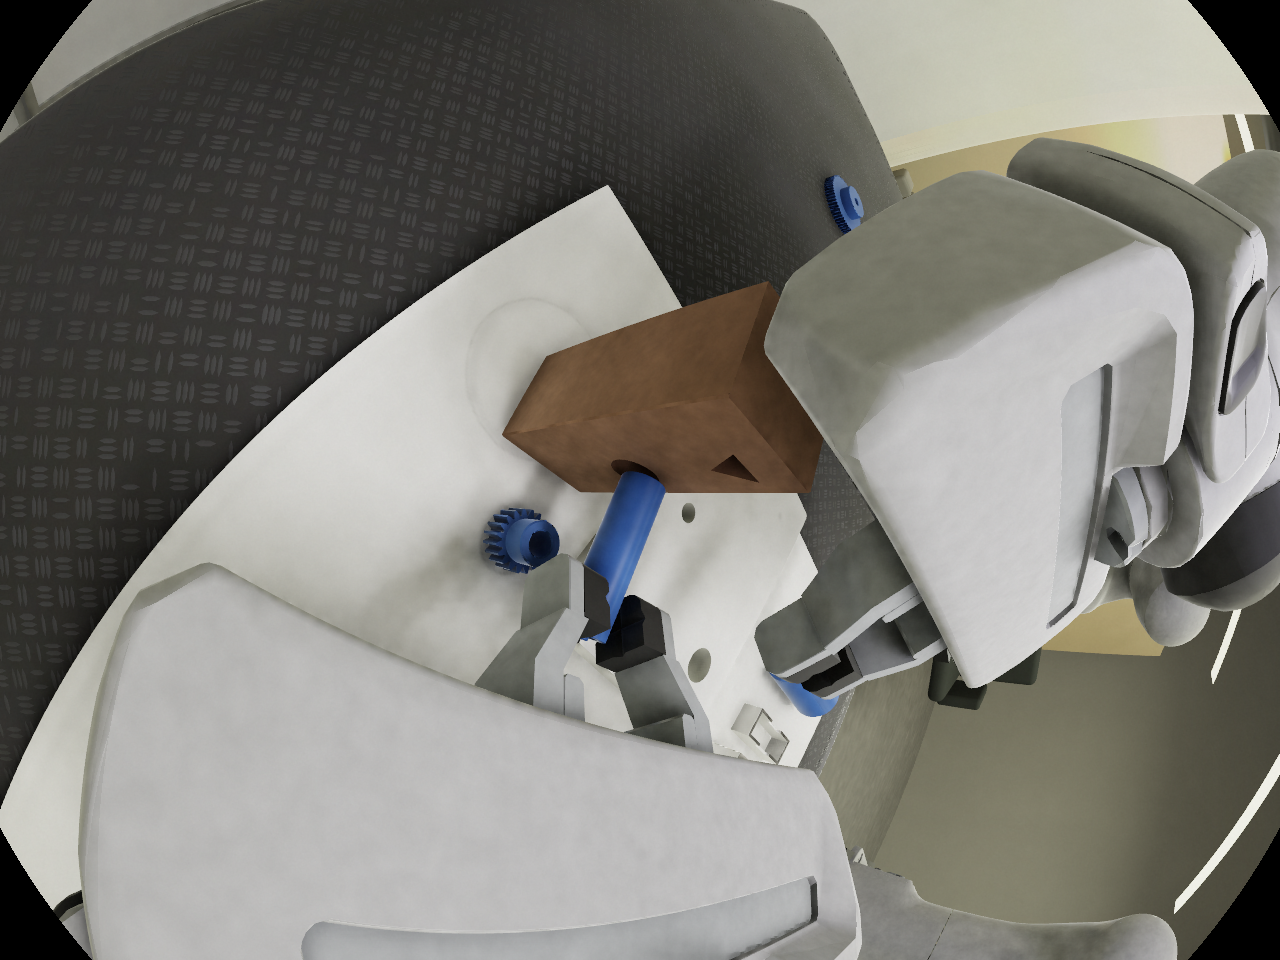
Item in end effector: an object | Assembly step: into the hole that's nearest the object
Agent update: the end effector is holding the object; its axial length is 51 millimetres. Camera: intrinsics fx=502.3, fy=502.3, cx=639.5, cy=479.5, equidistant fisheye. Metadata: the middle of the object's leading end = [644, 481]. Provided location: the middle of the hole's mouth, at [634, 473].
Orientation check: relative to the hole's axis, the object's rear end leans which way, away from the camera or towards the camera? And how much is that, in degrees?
Towards, 0.9°

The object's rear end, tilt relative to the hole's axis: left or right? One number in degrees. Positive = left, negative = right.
-0.3

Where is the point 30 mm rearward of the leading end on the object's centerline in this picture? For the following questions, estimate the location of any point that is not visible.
[607, 570]

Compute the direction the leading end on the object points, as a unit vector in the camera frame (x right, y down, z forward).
[0.36, -0.86, 0.37]

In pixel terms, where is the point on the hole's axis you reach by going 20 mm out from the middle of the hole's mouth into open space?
[610, 530]

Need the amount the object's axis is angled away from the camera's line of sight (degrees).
68.1°

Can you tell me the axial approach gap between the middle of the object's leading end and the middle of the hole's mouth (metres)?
0.0018 m

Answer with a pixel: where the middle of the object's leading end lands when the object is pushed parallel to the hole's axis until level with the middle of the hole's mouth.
[646, 476]
